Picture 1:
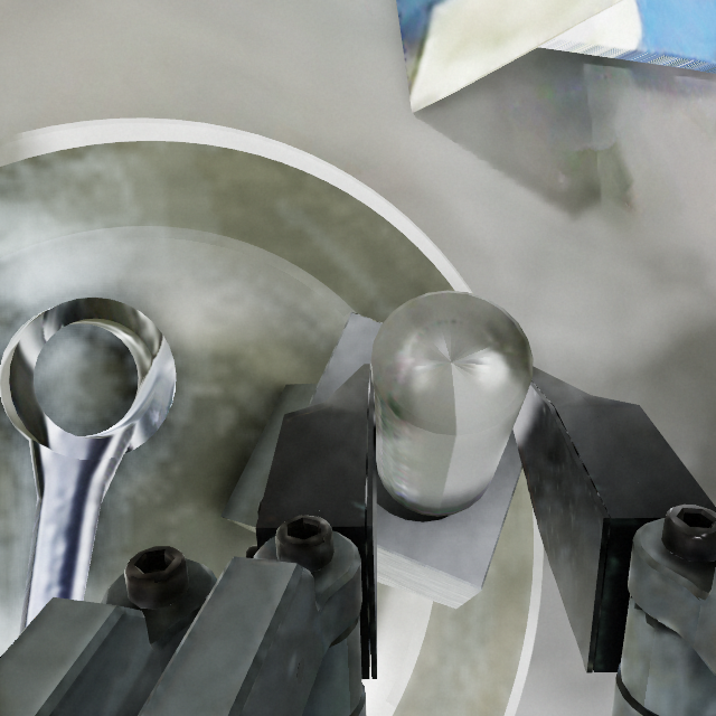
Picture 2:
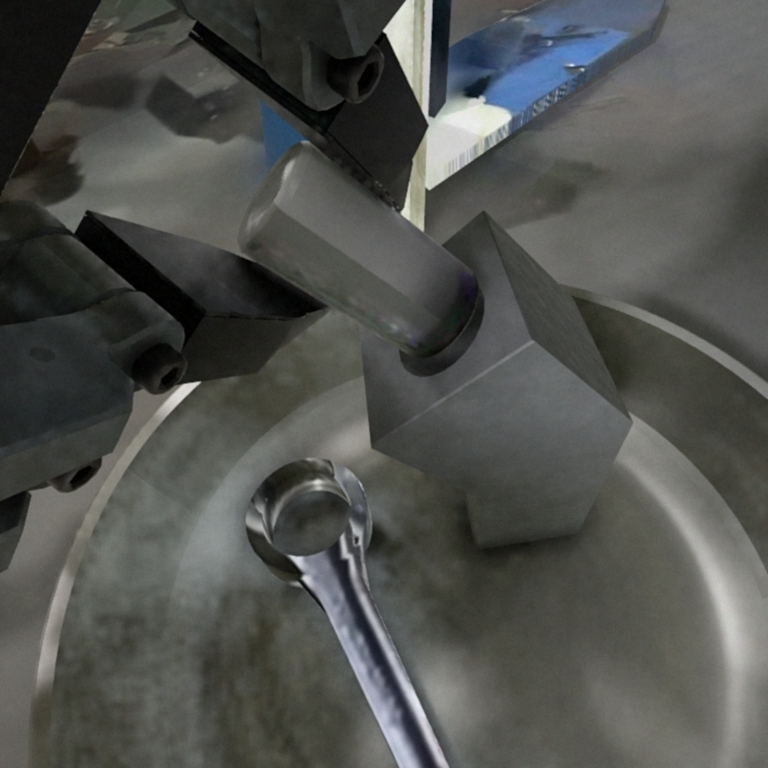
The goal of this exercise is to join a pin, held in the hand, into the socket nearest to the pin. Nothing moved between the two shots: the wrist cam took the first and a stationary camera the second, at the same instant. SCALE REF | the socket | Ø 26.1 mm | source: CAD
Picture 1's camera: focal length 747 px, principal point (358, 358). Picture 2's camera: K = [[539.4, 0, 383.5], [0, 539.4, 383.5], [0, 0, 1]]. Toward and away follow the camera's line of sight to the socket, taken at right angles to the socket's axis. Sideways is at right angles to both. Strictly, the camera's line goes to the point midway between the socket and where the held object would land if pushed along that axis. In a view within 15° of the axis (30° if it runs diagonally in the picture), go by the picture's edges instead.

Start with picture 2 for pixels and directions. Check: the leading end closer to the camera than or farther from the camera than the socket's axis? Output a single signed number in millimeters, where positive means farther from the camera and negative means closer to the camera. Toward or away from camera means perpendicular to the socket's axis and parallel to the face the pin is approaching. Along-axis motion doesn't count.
-1.2

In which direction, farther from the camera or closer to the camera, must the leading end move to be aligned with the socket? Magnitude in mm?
1.2 mm farther

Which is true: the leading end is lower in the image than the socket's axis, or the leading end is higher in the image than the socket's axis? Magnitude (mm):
2.6 mm higher

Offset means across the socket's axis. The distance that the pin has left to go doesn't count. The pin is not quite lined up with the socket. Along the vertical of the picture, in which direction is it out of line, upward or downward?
Upward

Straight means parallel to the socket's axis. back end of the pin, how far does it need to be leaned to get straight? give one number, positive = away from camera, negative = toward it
-4°

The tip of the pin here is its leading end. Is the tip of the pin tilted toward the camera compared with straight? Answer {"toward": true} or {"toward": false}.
{"toward": true}

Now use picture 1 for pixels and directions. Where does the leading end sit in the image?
(435, 459)

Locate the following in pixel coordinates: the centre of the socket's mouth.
(420, 458)

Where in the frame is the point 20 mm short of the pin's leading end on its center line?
(441, 423)

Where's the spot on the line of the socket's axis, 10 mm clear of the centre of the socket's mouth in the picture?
(424, 444)

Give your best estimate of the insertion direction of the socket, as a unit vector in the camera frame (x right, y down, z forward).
[0.01, 0.39, 0.92]

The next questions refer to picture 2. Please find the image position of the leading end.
(441, 314)

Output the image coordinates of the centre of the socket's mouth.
(439, 326)

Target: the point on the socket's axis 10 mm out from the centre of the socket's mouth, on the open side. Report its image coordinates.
(410, 306)

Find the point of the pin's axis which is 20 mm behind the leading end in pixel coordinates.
(376, 269)

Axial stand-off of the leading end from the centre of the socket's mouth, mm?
2.5 mm

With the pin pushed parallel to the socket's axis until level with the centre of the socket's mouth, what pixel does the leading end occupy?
(448, 319)

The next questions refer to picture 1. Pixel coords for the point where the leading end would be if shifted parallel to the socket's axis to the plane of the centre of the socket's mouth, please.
(434, 462)
